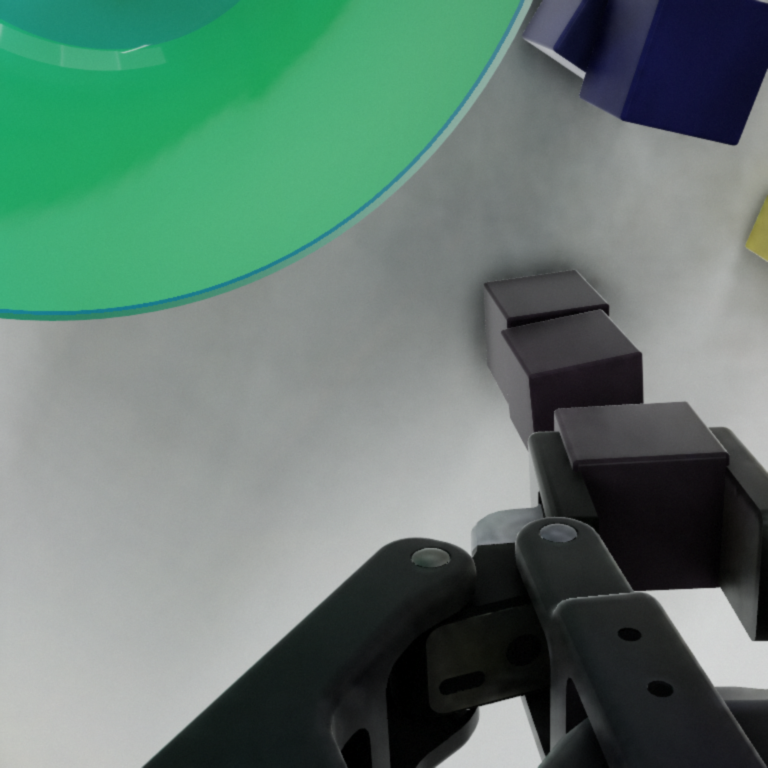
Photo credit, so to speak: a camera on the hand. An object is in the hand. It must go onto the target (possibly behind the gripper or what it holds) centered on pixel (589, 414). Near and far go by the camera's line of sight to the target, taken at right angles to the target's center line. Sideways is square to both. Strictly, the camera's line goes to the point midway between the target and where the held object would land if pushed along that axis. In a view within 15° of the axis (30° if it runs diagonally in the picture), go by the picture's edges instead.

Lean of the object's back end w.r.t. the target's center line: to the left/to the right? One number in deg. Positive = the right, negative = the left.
-3.8
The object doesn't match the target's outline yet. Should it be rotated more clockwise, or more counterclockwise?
It should be rotated more counterclockwise.
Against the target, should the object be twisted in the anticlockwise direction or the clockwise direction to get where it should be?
anticlockwise
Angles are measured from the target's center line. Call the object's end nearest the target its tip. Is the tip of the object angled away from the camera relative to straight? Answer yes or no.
yes
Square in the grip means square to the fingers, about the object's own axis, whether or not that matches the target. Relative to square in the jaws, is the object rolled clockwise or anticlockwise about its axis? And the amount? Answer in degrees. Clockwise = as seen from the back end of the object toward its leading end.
1.4° anticlockwise
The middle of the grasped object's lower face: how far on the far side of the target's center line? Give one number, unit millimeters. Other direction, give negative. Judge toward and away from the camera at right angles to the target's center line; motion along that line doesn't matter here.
-4.2
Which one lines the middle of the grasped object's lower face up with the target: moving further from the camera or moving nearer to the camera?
Further
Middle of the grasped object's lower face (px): (620, 464)
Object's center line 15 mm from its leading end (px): (637, 499)
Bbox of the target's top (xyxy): [528, 351, 646, 474]
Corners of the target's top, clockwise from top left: (528, 376), (644, 351), (646, 450), (538, 474)
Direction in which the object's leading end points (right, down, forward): [0.05, -0.33, 0.94]
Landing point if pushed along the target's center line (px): (578, 403)
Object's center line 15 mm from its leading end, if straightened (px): (650, 509)
